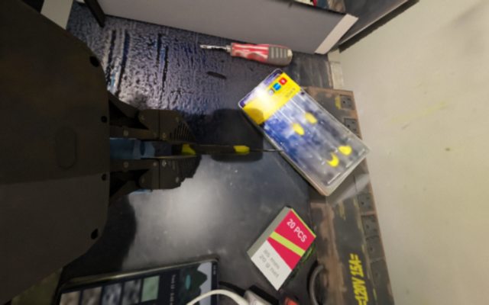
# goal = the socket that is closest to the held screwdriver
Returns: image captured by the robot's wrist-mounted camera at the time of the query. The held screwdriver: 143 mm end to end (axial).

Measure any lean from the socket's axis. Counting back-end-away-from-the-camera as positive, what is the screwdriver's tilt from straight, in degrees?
-7 degrees

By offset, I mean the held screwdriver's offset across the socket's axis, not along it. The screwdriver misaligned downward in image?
Yes
